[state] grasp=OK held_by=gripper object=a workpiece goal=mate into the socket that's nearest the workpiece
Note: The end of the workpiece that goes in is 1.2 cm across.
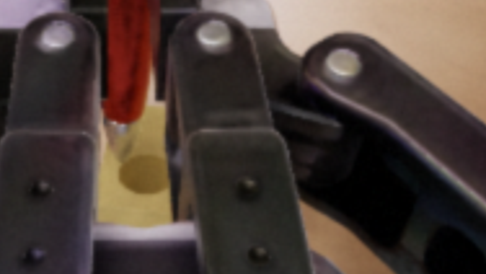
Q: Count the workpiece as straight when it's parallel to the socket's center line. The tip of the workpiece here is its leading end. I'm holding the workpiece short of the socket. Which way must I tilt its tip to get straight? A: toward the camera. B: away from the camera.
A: A
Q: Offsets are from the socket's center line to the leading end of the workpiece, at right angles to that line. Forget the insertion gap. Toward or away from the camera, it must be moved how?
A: Toward the camera
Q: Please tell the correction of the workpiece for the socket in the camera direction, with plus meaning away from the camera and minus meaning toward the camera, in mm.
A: -2.7 mm
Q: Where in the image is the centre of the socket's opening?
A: (146, 174)
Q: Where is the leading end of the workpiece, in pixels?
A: (122, 158)
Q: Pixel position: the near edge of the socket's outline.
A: (146, 194)
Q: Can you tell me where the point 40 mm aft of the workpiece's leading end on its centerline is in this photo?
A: (124, 20)
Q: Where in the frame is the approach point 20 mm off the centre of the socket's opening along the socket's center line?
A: (147, 107)
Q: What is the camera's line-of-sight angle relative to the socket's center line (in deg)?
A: 47.3°
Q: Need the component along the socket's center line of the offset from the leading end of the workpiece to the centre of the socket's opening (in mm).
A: 2.5 mm
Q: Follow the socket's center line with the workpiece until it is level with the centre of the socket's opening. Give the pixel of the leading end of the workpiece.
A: (122, 166)
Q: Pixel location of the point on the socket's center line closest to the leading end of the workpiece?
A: (146, 166)
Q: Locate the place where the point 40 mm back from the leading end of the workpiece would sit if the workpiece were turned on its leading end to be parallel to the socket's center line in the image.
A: (122, 16)
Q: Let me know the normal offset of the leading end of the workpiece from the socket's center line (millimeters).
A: 6.4 mm
